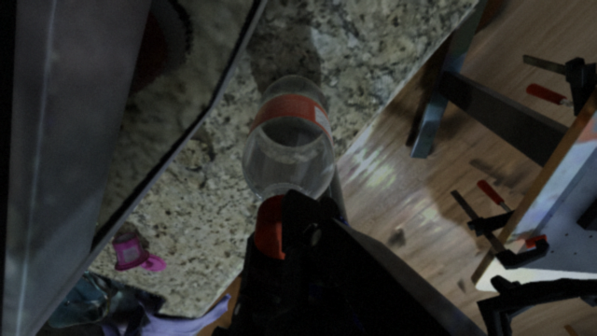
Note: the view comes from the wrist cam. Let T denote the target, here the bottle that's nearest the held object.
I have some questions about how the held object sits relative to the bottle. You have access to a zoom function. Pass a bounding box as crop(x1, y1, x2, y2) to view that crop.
crop(250, 150, 360, 260)
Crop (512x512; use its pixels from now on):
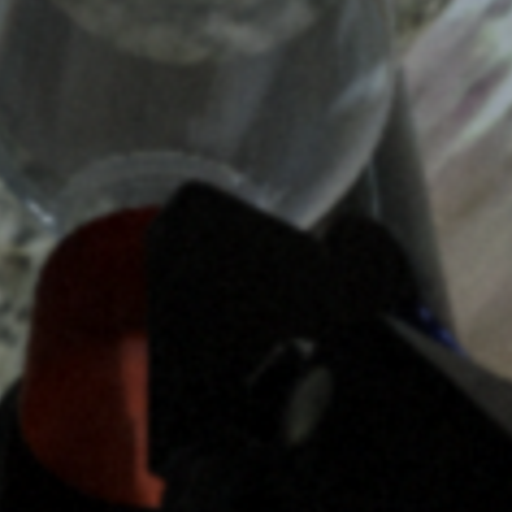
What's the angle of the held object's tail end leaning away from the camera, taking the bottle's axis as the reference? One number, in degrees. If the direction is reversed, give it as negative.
1.0
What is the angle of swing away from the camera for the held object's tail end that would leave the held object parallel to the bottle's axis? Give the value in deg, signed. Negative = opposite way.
-1.0
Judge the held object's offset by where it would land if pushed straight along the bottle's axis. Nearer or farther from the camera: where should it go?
farther
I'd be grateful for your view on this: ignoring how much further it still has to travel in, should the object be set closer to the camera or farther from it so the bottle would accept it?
farther
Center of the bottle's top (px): [160, 263]
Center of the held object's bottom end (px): [158, 301]
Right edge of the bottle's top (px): [287, 275]
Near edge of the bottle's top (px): [170, 158]
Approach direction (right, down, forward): [0.02, -0.53, 0.85]
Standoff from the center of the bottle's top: 9.6 mm
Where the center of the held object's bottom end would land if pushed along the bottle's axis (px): [163, 251]
